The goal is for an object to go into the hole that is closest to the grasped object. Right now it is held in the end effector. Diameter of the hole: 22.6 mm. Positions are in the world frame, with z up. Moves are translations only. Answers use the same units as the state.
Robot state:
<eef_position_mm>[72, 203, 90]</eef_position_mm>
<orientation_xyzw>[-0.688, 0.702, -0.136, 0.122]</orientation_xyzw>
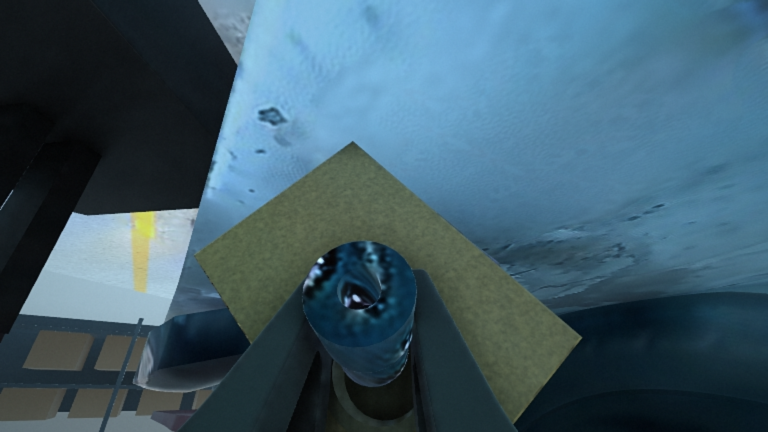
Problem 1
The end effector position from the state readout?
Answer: [72, 203, 90]
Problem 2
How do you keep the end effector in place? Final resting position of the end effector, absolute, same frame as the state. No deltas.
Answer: [72, 203, 90]
